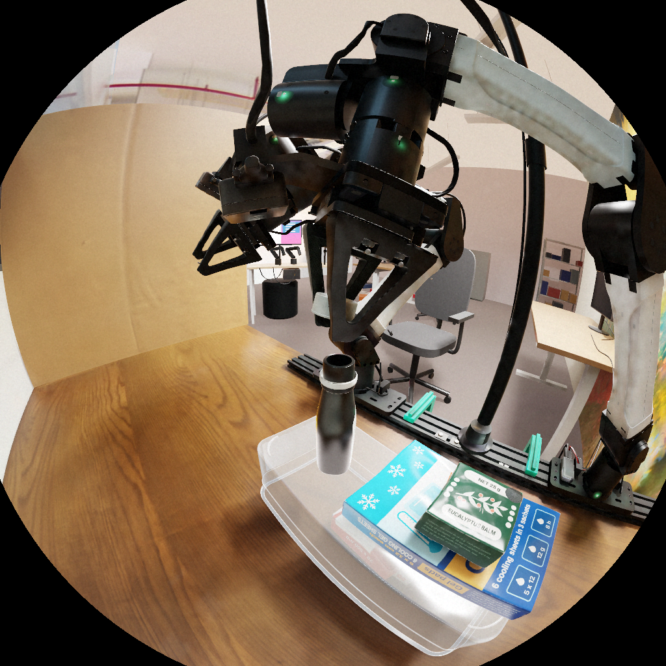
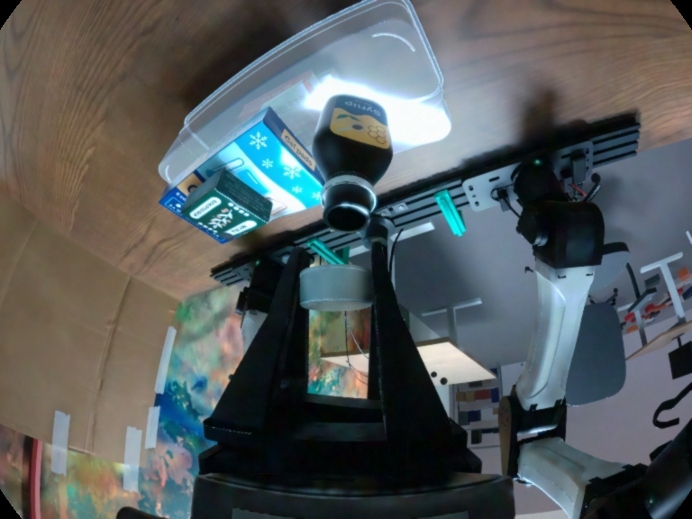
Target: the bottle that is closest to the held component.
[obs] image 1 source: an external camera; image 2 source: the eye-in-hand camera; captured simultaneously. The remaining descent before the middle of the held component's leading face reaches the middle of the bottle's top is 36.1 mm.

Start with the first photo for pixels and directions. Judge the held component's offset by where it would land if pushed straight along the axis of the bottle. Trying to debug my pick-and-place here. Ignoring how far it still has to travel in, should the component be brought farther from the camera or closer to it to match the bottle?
Farther

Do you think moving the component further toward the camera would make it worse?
Yes

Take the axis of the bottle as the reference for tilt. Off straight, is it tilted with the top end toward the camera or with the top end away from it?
Top away

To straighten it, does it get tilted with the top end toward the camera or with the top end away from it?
Top toward

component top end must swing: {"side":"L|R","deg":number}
{"side":"L","deg":12}

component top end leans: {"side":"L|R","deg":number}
{"side":"R","deg":12}
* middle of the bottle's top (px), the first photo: [339, 359]
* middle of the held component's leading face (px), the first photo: [332, 316]
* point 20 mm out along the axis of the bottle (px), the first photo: [340, 335]
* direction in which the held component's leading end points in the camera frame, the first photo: [-0.24, 0.94, 0.22]
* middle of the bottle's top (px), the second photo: [346, 219]
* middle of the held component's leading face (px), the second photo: [335, 274]
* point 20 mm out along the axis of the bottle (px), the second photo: [343, 251]
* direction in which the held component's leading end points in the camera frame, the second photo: [-0.02, -0.95, 0.31]
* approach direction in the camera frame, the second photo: [0.06, -0.85, 0.53]
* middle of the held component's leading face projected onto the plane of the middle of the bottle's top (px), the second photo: [342, 210]
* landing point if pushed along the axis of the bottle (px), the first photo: [330, 361]

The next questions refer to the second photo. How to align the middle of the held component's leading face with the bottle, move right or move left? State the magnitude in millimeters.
2.6 mm right
